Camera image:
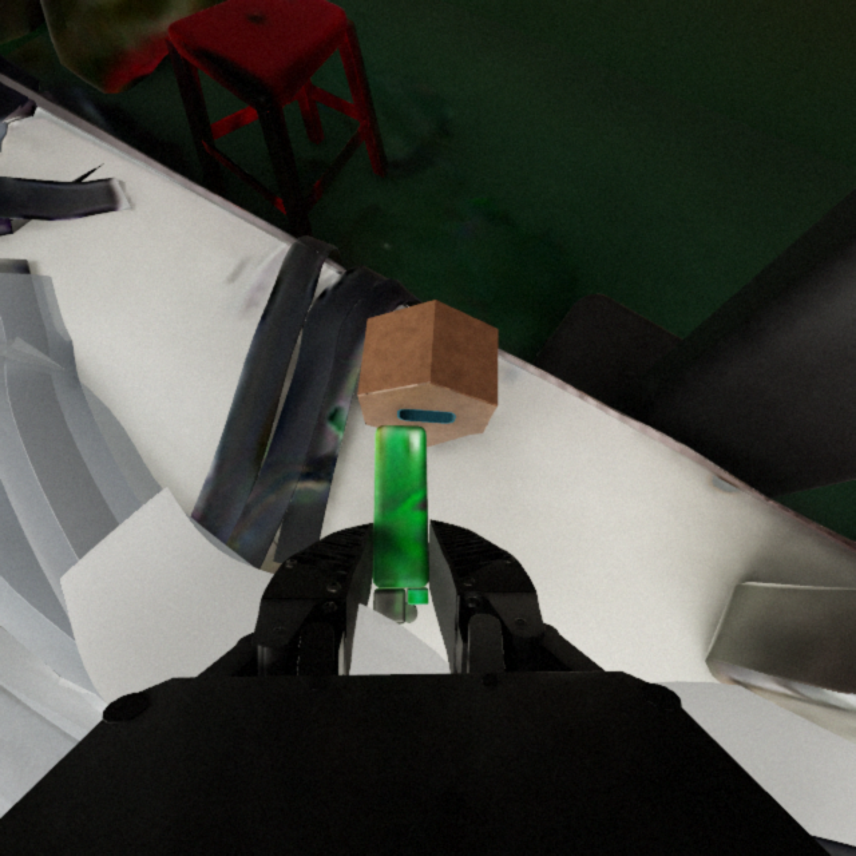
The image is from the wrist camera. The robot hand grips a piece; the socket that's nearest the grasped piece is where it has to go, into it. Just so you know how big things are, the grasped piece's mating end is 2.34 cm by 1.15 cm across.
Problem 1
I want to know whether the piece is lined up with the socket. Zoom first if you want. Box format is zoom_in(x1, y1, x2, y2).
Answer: zoom_in(220, 320, 530, 630)
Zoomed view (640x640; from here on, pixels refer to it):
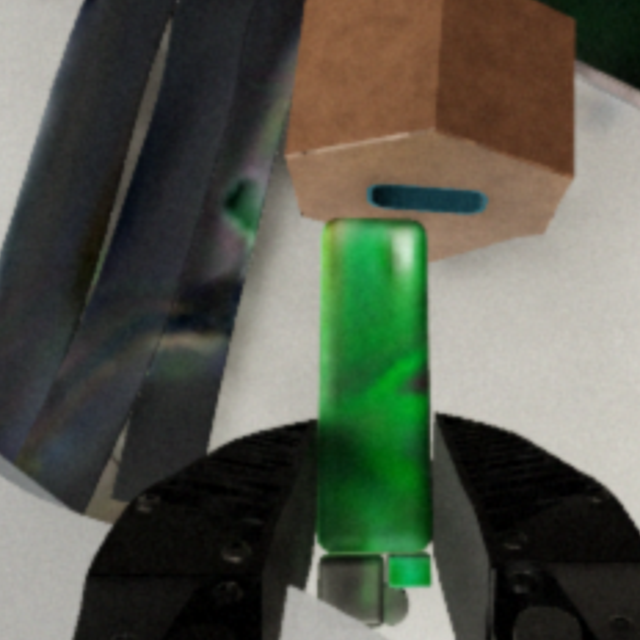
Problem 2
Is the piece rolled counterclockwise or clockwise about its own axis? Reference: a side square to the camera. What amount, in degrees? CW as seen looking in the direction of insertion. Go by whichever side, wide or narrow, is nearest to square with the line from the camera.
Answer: 1° clockwise
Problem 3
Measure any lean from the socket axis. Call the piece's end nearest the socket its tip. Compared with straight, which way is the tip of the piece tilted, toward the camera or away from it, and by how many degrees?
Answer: Toward the camera, 4°
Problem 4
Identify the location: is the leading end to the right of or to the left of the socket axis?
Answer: Left
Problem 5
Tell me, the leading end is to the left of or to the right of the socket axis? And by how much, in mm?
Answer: 11 mm left
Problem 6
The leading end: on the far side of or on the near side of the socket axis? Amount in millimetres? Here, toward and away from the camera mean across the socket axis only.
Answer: 9 mm to the near side
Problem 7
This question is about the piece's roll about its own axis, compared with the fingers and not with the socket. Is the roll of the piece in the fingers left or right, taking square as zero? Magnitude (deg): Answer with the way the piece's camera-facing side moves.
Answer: 2° right
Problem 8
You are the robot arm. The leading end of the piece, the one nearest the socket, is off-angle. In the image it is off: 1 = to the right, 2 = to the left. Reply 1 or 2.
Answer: 2
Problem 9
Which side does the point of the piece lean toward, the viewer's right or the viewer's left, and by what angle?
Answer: The viewer's left, 4°
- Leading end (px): (374, 221)
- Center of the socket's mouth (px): (426, 199)
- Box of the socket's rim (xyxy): [370, 183, 485, 214]
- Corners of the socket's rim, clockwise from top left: (370, 183), (485, 192), (479, 214), (371, 206)
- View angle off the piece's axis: 74°
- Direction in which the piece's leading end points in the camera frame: [0.00, -0.96, 0.28]
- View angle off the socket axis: 68°
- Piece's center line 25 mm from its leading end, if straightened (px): (364, 332)
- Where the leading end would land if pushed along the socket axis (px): (377, 181)
